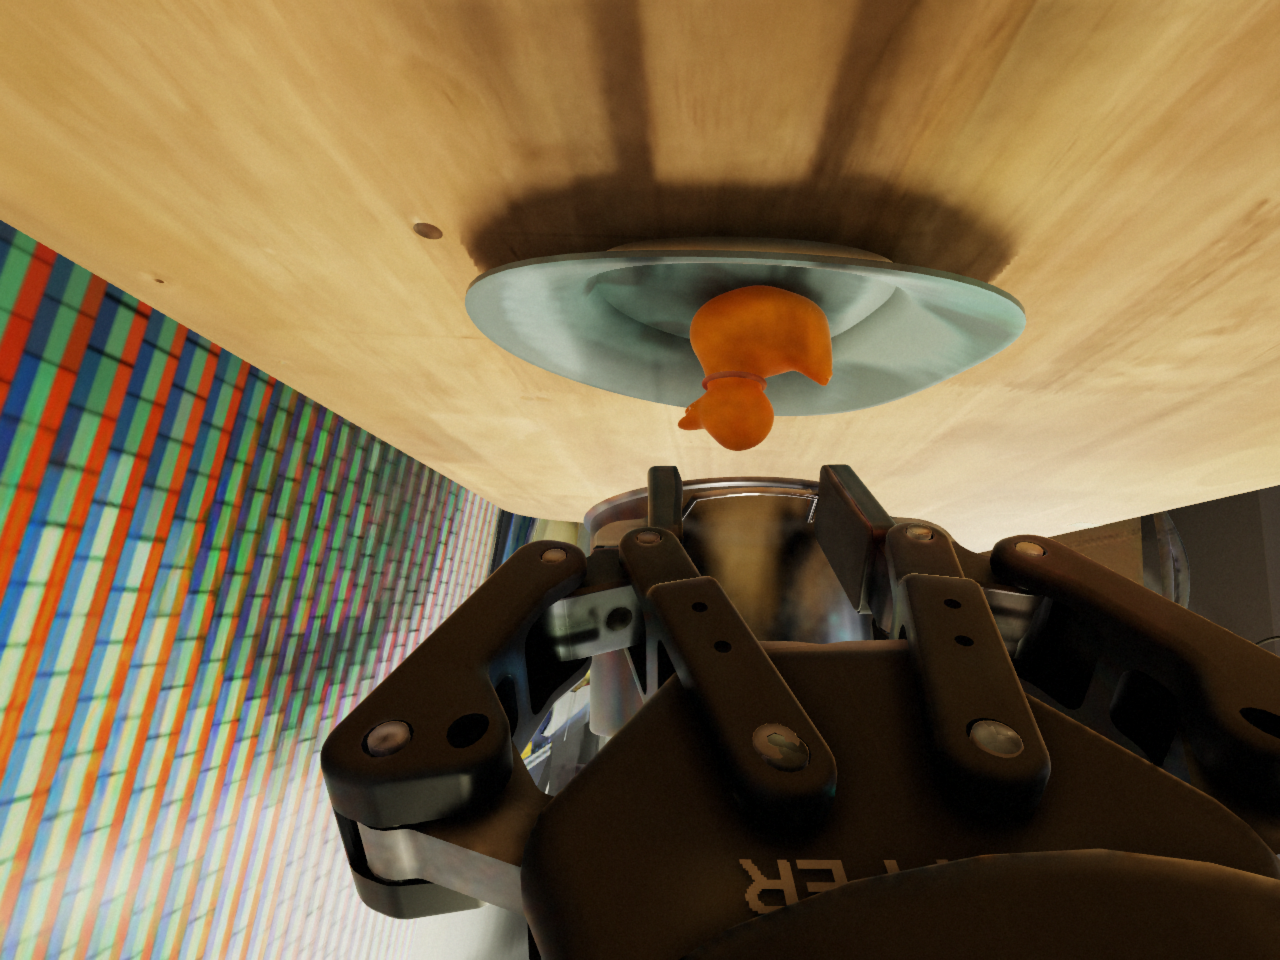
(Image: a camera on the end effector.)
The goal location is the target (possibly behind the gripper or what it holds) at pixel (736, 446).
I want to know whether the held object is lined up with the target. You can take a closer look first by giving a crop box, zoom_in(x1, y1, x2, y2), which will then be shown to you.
zoom_in(480, 320, 860, 700)
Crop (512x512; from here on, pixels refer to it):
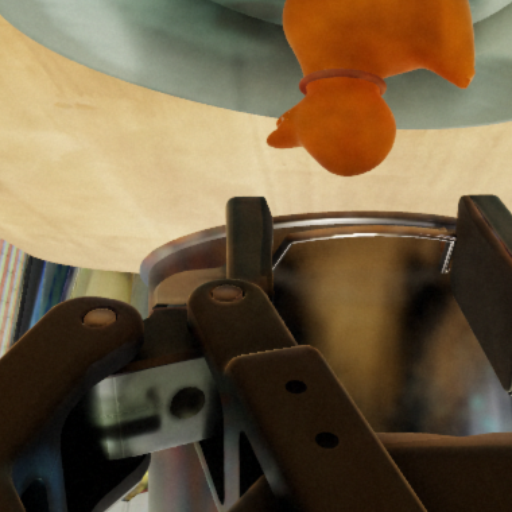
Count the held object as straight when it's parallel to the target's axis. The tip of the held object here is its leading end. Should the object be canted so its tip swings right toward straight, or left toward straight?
Right
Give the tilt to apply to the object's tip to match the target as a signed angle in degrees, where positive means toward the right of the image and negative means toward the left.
+7°
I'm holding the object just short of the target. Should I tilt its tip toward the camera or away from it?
Toward the camera.
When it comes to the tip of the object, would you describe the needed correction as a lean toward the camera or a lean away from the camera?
Toward
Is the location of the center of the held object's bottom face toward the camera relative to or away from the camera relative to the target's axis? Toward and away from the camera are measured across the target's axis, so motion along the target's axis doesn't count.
Away
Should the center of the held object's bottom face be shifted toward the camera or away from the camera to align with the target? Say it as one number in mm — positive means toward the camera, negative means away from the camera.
+11.2
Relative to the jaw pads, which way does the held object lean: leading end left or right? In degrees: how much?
0 degrees
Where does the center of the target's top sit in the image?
(346, 170)
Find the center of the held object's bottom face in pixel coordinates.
(326, 267)
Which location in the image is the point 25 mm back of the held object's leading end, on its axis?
(332, 365)
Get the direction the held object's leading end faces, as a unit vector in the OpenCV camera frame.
[-0.02, -0.95, 0.31]
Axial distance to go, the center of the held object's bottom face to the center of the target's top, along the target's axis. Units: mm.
23.0 mm
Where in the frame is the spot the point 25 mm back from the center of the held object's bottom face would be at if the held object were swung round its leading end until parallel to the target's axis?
(320, 366)
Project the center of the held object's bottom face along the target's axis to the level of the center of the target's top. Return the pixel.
(332, 180)
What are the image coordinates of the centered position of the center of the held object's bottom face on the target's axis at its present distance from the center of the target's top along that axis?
(340, 261)
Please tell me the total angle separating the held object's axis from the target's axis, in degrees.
9 degrees
